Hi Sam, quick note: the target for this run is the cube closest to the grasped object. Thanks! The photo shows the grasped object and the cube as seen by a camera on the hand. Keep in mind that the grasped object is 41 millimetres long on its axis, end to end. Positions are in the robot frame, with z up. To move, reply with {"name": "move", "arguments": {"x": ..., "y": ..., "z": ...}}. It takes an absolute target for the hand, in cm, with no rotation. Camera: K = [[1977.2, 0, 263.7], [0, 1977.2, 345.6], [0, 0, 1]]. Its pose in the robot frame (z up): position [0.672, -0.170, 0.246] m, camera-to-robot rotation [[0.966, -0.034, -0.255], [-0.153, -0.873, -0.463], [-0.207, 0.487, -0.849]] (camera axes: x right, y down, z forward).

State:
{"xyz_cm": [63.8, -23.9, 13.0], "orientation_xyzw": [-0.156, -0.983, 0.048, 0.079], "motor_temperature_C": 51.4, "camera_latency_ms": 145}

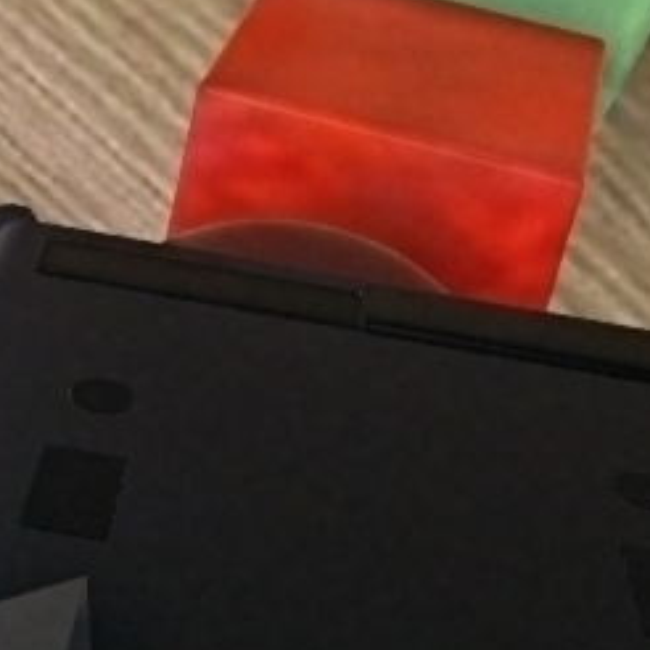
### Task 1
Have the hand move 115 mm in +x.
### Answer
{"name": "move", "arguments": {"x": 75.3, "y": -23.9, "z": 13.0}}
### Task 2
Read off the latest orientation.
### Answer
[-0.156, -0.983, 0.048, 0.079]
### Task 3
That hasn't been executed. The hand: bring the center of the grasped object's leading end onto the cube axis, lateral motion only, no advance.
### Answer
{"name": "move", "arguments": {"x": 64.1, "y": -23.9, "z": 13.0}}
